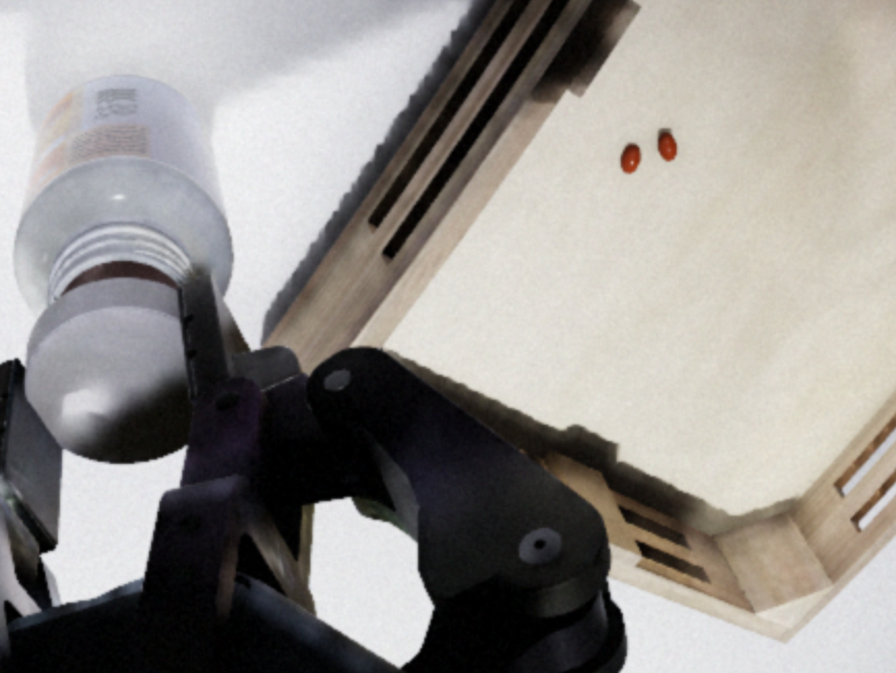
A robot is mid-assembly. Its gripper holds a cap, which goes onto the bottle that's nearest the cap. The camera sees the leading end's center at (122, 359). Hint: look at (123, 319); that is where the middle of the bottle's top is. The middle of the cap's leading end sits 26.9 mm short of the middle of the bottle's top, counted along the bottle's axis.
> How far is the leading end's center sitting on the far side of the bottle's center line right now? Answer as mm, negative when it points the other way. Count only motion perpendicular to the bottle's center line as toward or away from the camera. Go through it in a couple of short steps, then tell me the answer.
Leading end at (122, 359), bottle at (123, 319)
Gap along the axis ≈ 26.9 mm
Pushed straight on, it lands at (123, 291)
Its miss has a component of 27.7 px towards the camera
Scale that way ≈ 3.69 px/mm
Offset = 27.7 / 3.69 = 7.5 mm
Answer: -7.5
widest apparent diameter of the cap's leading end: 193 px
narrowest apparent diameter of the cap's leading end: 156 px
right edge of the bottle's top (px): (198, 319)
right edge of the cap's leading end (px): (219, 358)
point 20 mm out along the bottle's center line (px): (122, 369)
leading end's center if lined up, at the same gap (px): (122, 388)
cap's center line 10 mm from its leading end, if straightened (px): (122, 387)
